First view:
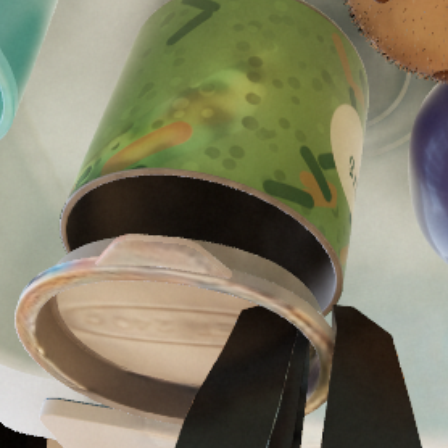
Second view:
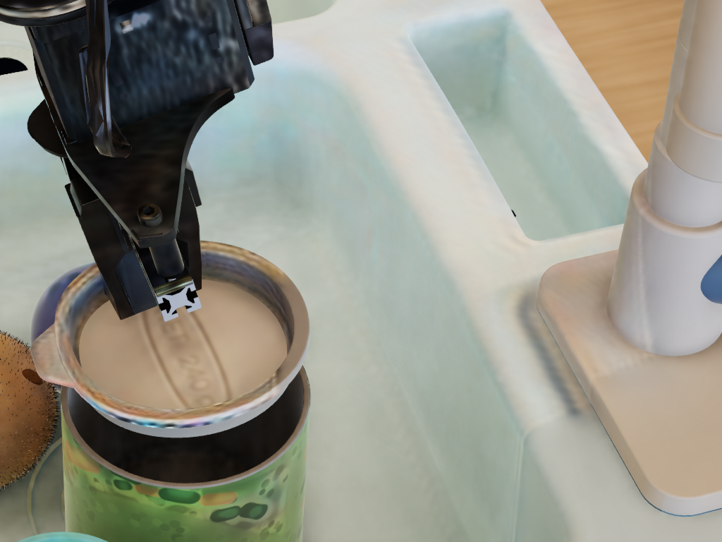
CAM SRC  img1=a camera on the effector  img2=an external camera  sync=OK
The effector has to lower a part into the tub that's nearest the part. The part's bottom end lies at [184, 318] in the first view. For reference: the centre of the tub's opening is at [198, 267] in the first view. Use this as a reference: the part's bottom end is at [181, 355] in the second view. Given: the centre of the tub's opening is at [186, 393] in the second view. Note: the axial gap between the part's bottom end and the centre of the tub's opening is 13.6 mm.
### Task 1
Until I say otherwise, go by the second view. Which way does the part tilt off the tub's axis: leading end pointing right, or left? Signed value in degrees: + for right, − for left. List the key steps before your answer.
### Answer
Leading end at [181, 355]
10 mm back along its center line: [179, 326]
If it were straight, that would be at [182, 327]
The difference has a component of 2.9 px left
At about 4.12 px/mm, that's 2.9 / 4.12 = 0.7 mm
Its back end leans asin(0.7 / 10) = 4° that way, so its leading end points right
So: 4

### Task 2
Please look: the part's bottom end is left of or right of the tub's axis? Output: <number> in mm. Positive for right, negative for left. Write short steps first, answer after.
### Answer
Leading end at [181, 355], tub at [186, 393]
Gap along the axis ≈ 13.6 mm
Pushed straight in, it lands at [180, 392]
Its miss has a component of 5.2 px left
Scale that way ≈ 4.01 px/mm
Offset = 5.2 / 4.01 = 1.3 mm
So: -1.3

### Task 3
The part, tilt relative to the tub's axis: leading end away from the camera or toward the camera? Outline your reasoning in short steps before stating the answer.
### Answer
If it were straight, the part would be seen about 43° from end-on
It's seen about 46° from end-on
Its back end leans 46 - 43 = 3° away from the camera, so its leading end points toward the camera
So: toward
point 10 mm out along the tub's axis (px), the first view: [187, 306]
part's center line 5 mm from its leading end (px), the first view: [180, 339]
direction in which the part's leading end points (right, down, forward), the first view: [0.15, -0.81, 0.57]
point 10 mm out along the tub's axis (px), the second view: [186, 366]
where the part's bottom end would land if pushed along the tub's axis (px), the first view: [200, 264]

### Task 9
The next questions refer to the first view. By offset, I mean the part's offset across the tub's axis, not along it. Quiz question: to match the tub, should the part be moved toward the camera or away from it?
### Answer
Away from it
